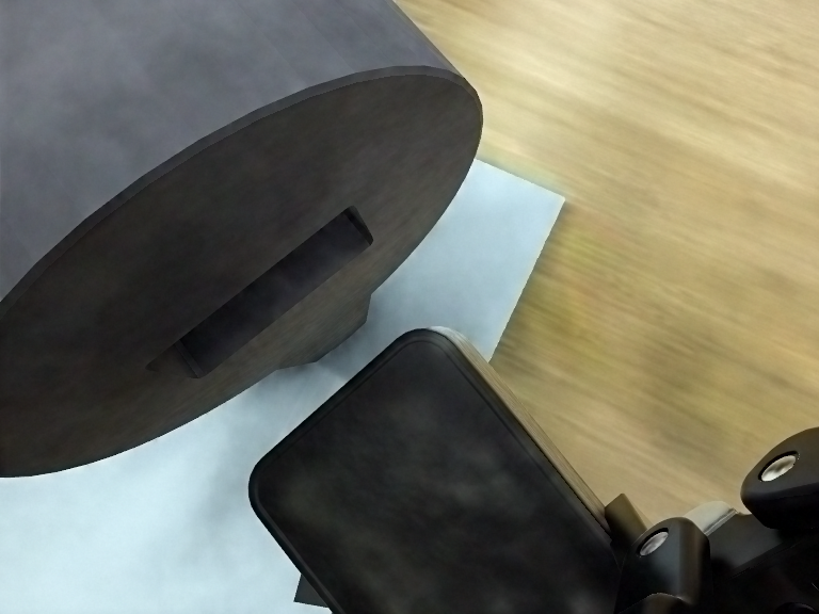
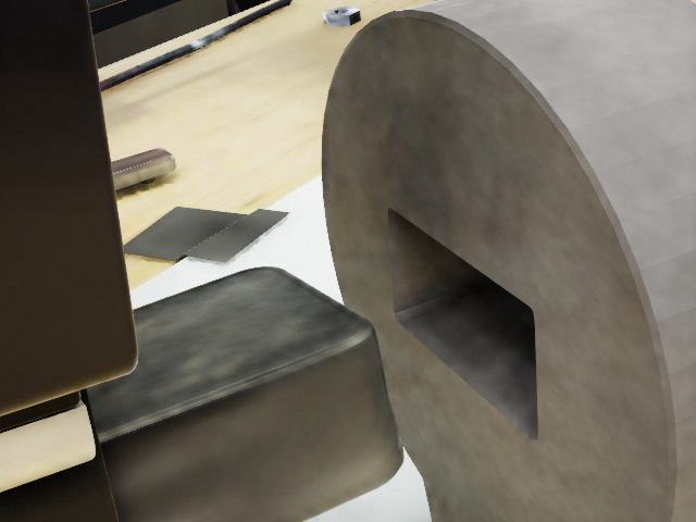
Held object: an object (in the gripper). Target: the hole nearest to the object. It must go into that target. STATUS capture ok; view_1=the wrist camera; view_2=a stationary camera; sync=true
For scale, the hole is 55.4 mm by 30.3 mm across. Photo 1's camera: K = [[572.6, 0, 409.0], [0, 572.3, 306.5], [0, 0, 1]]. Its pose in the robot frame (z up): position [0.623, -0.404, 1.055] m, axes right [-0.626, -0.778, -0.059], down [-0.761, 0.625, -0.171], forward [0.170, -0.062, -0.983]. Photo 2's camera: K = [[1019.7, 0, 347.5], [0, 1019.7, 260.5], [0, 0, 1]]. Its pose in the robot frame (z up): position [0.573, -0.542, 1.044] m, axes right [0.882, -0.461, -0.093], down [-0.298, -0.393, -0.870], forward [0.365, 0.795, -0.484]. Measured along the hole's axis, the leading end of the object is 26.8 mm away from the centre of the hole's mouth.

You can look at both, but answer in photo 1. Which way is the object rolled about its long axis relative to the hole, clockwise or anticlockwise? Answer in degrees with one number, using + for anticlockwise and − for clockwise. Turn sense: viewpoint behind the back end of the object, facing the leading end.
10
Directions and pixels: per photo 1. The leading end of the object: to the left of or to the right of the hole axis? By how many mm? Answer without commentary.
Right, 0.5 mm
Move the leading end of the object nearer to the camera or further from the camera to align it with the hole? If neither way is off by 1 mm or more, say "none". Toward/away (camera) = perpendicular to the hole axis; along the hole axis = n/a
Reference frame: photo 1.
Further
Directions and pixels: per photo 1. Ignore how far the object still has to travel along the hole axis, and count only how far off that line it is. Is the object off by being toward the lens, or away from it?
Toward the lens, 1.7 mm.
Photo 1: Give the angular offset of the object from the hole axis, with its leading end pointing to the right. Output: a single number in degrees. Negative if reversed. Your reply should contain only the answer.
-1
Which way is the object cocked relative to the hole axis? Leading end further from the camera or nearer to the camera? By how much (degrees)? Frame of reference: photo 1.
0 deg
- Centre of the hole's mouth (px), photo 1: [271, 298]
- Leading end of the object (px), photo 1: [344, 389]
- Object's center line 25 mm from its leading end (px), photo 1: [418, 481]
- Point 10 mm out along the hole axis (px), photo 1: [297, 332]
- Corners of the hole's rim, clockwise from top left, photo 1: [137, 371], [356, 200], [374, 242], [201, 379]
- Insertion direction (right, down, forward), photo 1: [-0.63, -0.76, 0.17]
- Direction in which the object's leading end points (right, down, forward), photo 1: [-0.64, -0.75, 0.16]
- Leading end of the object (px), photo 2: [342, 354]
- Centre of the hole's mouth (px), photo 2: [456, 316]
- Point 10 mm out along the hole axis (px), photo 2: [414, 331]
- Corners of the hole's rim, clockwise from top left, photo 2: [385, 203], [537, 312], [537, 445], [394, 319]
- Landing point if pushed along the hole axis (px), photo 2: [457, 311]
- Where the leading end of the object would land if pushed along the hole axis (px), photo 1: [271, 295]
